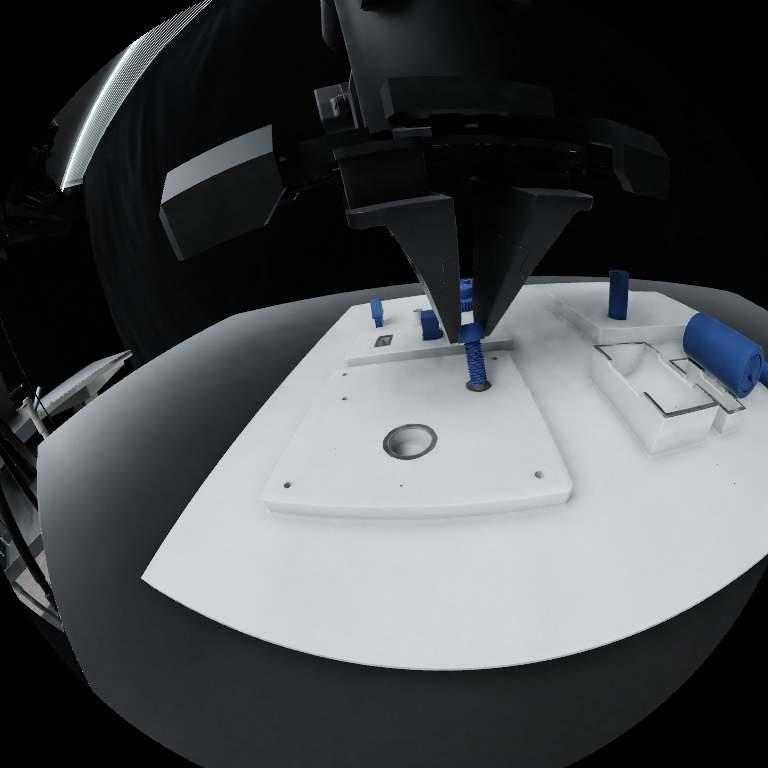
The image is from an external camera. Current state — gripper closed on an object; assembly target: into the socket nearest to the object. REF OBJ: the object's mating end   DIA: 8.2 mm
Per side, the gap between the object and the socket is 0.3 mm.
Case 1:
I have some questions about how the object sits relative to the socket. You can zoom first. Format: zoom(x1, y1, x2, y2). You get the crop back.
zoom(430, 310, 550, 430)
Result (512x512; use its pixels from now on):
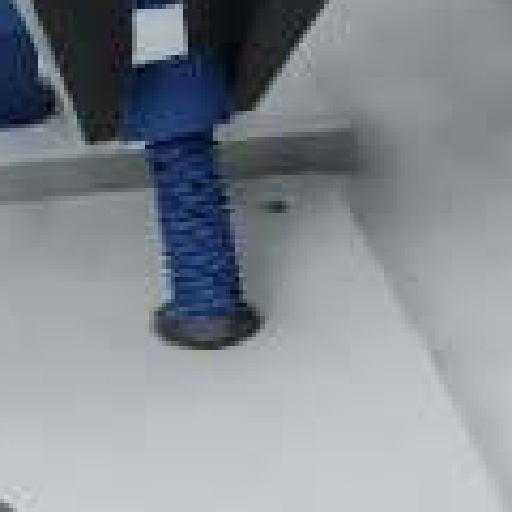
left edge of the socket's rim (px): [167, 322]
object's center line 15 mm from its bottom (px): [185, 179]
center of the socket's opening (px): [205, 321]
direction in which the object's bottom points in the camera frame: [0.23, 0.96, 0.16]
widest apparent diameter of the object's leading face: 73 px
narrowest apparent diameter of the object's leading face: 17 px
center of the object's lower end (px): [209, 312]
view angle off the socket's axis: 60 deg
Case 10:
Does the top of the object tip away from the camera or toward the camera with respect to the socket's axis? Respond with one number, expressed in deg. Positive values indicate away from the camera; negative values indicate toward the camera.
17
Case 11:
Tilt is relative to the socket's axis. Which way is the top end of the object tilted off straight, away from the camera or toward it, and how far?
Away from the camera, 17 degrees
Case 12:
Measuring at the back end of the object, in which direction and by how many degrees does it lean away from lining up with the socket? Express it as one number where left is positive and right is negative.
+7°
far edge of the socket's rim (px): [205, 302]
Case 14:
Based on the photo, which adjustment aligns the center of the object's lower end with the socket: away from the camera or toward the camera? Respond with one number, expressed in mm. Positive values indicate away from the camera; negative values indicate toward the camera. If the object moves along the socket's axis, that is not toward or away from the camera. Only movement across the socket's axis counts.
5
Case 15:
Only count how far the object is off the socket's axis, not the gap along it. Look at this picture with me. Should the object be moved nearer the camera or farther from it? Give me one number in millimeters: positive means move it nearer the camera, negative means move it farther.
-5 mm
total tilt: 18 deg
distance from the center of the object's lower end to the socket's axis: 5 mm
